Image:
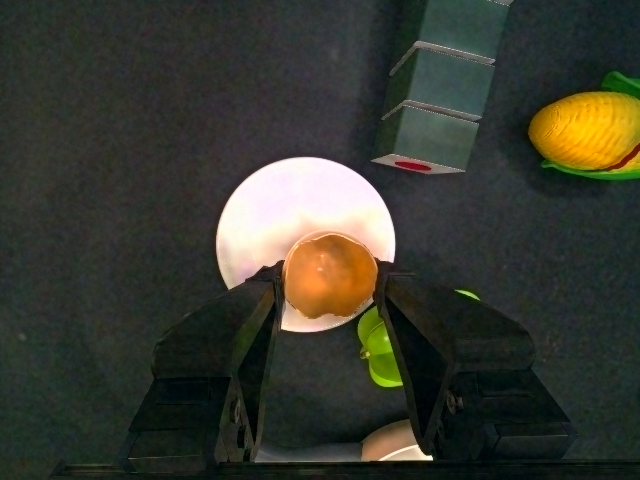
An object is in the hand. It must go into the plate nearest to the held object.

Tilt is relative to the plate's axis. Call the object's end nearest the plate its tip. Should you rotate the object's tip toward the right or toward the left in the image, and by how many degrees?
Toward the right, 4°

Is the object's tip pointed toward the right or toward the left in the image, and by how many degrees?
Toward the left, 4°

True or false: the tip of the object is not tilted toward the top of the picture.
False

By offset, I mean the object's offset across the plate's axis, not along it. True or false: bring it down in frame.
False

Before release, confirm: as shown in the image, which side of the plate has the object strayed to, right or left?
Right

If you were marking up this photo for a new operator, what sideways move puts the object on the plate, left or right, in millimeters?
Left, 7.3 mm

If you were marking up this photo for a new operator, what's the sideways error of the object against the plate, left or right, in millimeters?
Right, 7.3 mm
